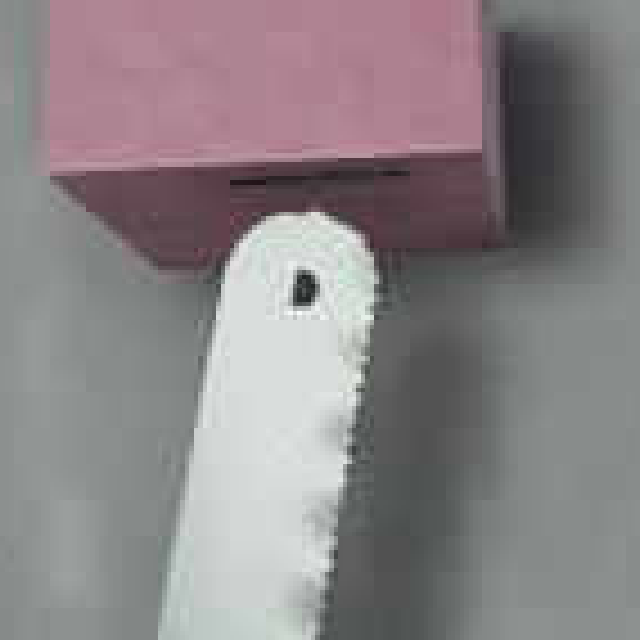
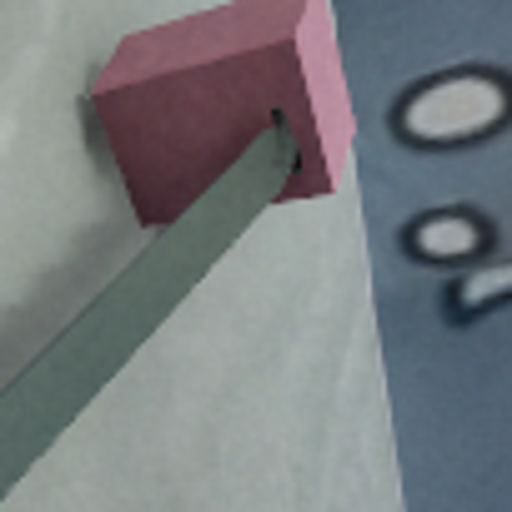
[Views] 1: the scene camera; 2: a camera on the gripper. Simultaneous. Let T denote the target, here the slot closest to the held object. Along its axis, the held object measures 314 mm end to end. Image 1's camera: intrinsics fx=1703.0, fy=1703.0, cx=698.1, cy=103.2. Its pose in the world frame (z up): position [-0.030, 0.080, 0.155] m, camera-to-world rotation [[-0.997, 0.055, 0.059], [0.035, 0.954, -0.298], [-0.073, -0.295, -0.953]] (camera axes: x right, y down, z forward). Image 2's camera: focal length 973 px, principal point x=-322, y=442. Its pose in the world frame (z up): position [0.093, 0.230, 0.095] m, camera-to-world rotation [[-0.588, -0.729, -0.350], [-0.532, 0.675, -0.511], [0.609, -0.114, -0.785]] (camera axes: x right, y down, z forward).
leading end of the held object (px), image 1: x=316, y=211
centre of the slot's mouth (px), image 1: x=315, y=177
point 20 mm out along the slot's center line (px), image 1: x=316, y=440
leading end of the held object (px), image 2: x=285, y=148
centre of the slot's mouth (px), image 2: x=288, y=140
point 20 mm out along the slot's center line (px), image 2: x=264, y=204
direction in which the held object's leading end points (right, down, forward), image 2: [0.68, -0.55, 0.49]
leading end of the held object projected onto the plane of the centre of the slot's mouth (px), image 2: x=288, y=140
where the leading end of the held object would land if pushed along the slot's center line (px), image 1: x=316, y=176
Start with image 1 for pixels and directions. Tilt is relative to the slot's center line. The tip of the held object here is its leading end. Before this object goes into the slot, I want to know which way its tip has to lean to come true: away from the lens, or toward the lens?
Away from the lens
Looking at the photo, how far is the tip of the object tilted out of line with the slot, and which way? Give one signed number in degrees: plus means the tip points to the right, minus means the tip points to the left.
10°
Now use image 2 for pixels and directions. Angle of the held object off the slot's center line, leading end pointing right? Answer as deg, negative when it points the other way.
11
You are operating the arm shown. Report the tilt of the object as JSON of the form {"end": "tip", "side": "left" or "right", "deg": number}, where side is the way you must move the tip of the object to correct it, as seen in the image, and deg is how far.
{"end": "tip", "side": "left", "deg": 11}
